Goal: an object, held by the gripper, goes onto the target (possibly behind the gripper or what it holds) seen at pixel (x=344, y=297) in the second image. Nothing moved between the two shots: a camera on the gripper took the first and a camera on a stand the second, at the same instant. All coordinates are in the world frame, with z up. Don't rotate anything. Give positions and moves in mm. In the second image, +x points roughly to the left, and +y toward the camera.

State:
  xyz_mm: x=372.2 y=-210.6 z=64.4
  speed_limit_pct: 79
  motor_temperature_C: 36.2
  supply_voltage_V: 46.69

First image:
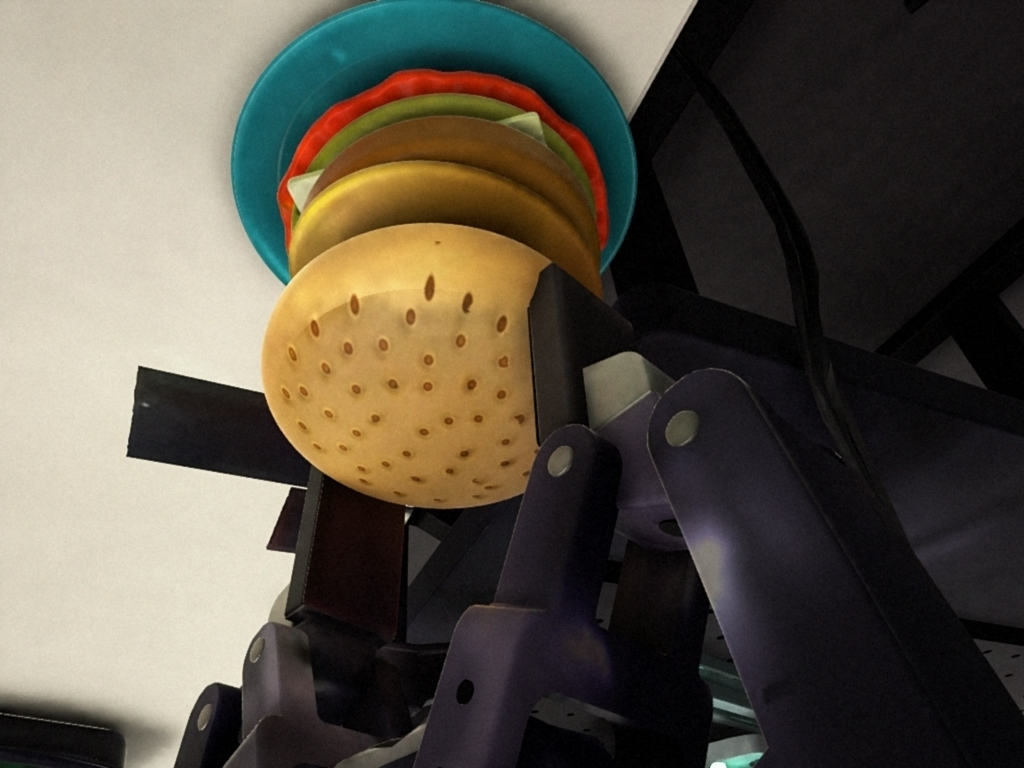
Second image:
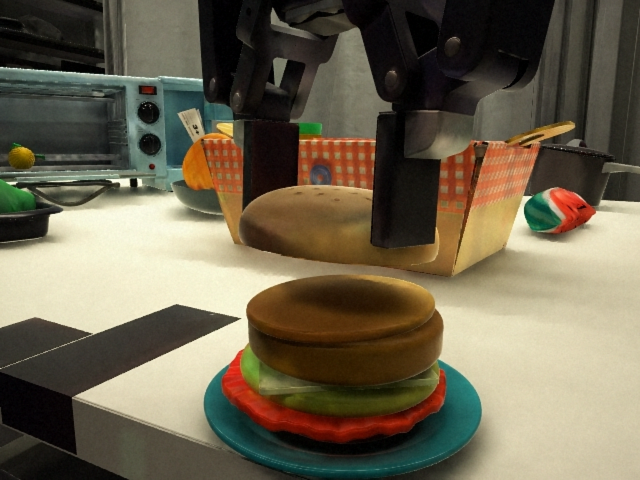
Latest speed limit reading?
79%
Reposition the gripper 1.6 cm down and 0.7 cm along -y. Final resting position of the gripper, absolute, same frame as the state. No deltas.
x=372.2 y=-217.6 z=48.4
